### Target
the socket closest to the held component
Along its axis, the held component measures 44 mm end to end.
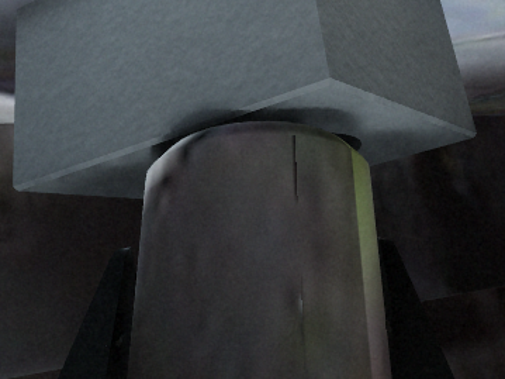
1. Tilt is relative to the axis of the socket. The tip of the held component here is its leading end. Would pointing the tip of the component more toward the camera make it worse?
No
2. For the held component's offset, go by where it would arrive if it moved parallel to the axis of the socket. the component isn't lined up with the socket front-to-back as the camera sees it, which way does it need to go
back, away from the camera
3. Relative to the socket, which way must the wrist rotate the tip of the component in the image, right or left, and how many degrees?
Left, 7.3 degrees
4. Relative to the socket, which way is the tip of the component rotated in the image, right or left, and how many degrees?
Right, 7.3 degrees
